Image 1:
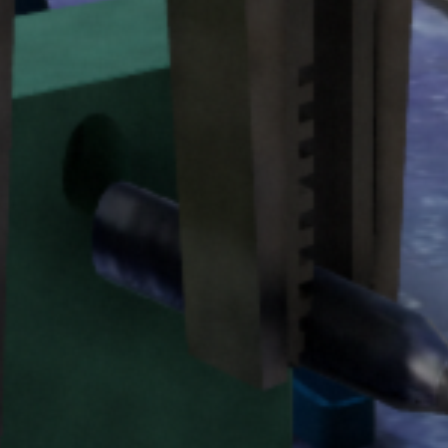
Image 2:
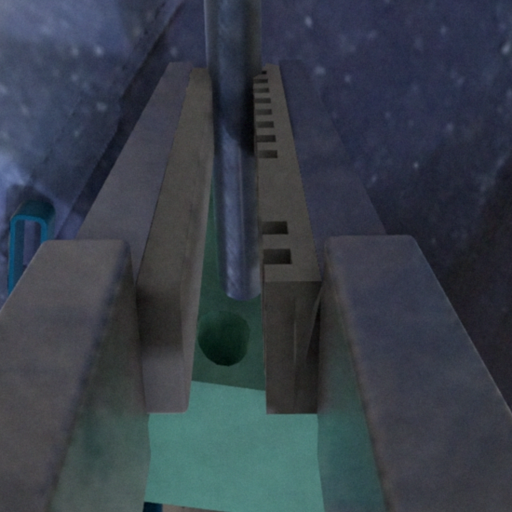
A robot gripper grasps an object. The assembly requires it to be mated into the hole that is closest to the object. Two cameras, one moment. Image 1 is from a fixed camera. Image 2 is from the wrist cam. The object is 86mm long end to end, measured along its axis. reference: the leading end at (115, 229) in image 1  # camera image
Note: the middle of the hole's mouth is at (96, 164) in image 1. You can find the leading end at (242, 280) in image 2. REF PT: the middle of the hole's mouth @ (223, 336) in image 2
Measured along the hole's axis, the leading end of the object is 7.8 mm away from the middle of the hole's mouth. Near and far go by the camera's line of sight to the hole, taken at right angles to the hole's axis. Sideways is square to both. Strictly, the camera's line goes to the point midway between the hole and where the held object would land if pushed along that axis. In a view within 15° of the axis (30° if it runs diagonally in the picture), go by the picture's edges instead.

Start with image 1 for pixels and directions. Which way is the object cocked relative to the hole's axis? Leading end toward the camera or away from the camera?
Toward
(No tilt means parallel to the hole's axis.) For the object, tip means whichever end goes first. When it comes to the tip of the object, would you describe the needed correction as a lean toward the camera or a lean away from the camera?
Away
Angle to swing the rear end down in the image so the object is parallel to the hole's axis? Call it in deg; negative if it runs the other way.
8
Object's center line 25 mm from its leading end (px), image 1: (260, 294)
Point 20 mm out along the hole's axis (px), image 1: (179, 221)
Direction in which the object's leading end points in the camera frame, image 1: [-0.70, -0.32, 0.64]
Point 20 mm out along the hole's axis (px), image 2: (245, 231)
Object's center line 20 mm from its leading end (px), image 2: (239, 171)
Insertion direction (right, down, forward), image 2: [-0.17, 0.92, 0.36]
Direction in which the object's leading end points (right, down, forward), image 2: [0.03, 0.93, 0.37]
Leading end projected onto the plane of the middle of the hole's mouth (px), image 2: (234, 317)
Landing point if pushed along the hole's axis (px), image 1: (85, 207)
